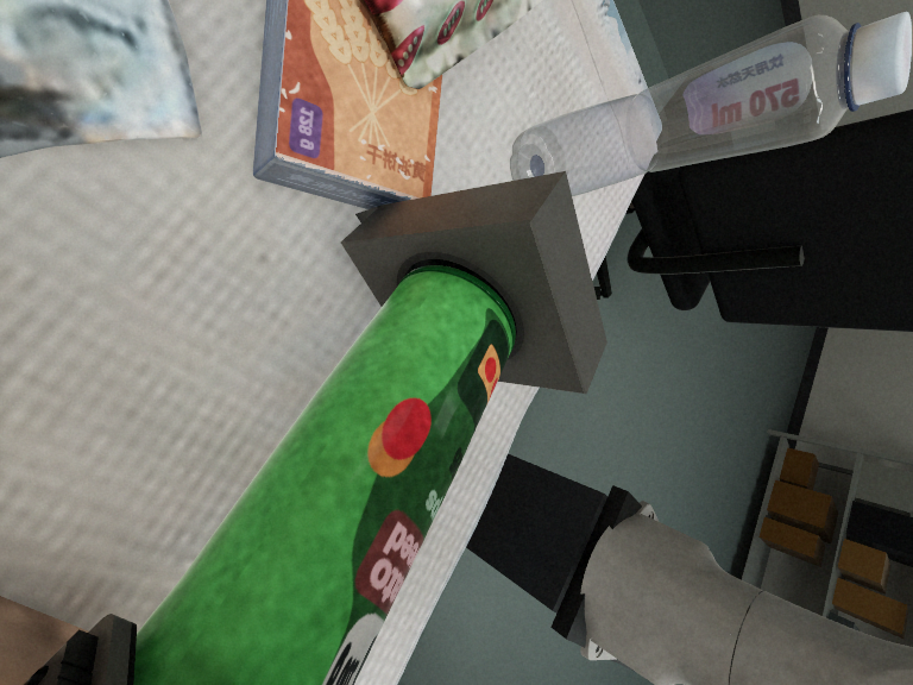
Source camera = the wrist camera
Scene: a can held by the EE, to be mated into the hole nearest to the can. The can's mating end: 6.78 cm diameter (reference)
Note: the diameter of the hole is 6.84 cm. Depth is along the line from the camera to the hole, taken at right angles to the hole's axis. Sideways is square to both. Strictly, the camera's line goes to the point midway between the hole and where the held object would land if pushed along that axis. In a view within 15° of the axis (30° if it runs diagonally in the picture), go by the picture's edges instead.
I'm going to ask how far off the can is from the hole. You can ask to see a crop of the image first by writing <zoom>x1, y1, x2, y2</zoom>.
<zoom>100, 115, 670, 685</zoom>
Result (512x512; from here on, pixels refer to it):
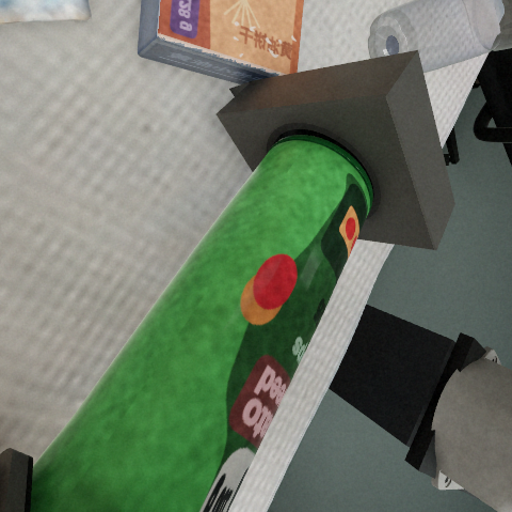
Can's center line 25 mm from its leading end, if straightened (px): (297, 212)
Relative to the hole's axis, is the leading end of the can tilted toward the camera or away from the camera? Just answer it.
Away
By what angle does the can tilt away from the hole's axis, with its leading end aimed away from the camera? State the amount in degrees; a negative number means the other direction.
4
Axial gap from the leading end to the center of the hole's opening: 4.3 mm
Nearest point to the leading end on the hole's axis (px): (317, 182)
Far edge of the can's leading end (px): (300, 209)
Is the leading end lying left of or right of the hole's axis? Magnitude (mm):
Right, 0.7 mm
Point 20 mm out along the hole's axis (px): (304, 201)
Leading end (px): (319, 182)
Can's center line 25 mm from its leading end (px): (300, 212)
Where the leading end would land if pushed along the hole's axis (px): (322, 177)
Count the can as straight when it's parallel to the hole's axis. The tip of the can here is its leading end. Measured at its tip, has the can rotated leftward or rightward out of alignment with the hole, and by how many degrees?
Leftward, 3°
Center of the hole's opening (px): (320, 177)
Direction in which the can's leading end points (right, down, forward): [0.40, -0.70, 0.60]
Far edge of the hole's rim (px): (303, 202)
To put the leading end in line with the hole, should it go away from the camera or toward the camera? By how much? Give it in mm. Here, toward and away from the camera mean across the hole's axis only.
Away, 1.4 mm
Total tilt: 5°
